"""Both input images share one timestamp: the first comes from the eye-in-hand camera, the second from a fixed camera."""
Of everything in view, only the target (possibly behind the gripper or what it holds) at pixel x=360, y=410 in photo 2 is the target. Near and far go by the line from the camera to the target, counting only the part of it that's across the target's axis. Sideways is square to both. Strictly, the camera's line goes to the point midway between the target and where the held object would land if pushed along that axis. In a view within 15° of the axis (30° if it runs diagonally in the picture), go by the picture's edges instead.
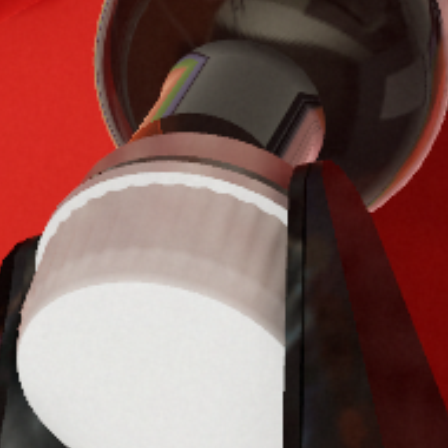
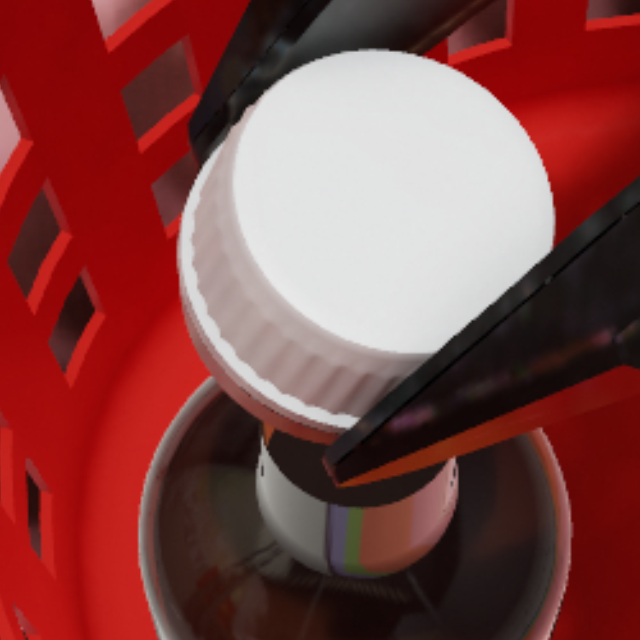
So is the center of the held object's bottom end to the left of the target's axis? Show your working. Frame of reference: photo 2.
Leading end at (335, 298), target at (360, 410)
Gap along the axis ≈ 11.7 mm
Pushed straight on, it lands at (334, 363)
Its miss has a component of 27.2 px to the left
Scale that way ≈ 14.13 px/mm
Offset = 27.2 / 14.13 = 1.9 mm
So: yes
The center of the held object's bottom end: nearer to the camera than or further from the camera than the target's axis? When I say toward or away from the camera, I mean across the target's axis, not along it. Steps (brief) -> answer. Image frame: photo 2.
Photo 2: leading end at (335, 298), target at (360, 410)
Photo 1: leading end at (208, 244), target at (199, 193)
Let g be the gap along the axis, d the offset away from photo 2's camera, and s the offset to the right in photo 2
s ≈ -1.9 mm
In photo 2 it looks 7.3 mm out along the axis: 0.35 g + 0.94 d + 0.02 s = 7.3
In photo 1 it looks 2.9 mm out along the axis: 0.49 g - 0.36 d + 0.79 s = 2.9
Solving: g = 11.6 mm, d = 3.5 mm
So: further
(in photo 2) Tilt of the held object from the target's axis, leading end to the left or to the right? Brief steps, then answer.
Leading end at (335, 298)
10 mm back along its center line: (374, 234)
If it were straight, that would be at (336, 234)
The difference has a component of 37.9 px to the right
At about 16.08 px/mm, that's 37.9 / 16.08 = 2.4 mm
Its rear end leans asin(2.4 / 10) = 14° that way, so its leading end points to the left
So: left
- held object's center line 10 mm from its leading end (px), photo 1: (179, 339)
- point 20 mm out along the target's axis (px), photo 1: (132, 316)
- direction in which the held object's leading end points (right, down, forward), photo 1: [0.23, -0.64, 0.73]
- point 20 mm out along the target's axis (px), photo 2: (365, 299)
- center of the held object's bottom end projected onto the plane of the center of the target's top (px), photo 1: (241, 177)
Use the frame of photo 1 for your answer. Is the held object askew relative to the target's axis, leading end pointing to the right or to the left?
left
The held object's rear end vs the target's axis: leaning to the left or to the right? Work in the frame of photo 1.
right
